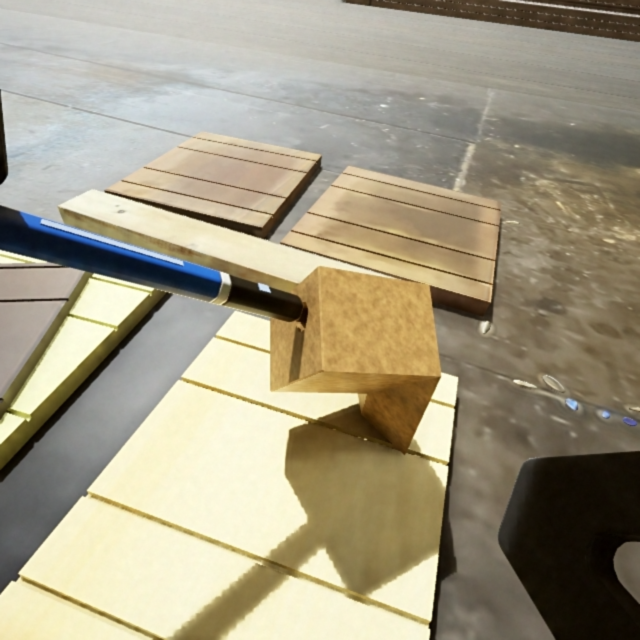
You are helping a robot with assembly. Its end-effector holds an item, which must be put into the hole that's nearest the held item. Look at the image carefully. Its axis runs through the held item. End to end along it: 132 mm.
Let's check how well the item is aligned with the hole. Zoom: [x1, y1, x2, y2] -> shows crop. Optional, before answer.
[210, 230, 360, 380]
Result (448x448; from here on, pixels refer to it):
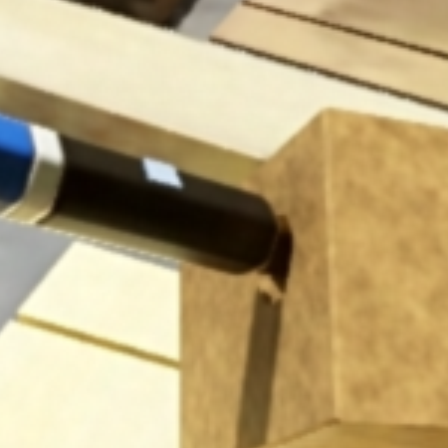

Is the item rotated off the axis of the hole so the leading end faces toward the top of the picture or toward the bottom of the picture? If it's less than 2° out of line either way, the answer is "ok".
down

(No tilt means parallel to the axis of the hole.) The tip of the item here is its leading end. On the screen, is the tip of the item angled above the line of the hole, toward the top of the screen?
No

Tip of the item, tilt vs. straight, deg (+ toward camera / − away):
-11°

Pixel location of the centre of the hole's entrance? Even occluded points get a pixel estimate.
[274, 259]

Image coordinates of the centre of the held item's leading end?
[264, 239]

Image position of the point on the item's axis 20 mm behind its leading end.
[74, 187]

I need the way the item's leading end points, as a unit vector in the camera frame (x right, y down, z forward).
[0.78, 0.21, 0.59]

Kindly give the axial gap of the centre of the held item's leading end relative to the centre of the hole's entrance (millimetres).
1.0 mm

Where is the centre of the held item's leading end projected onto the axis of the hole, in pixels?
[264, 258]
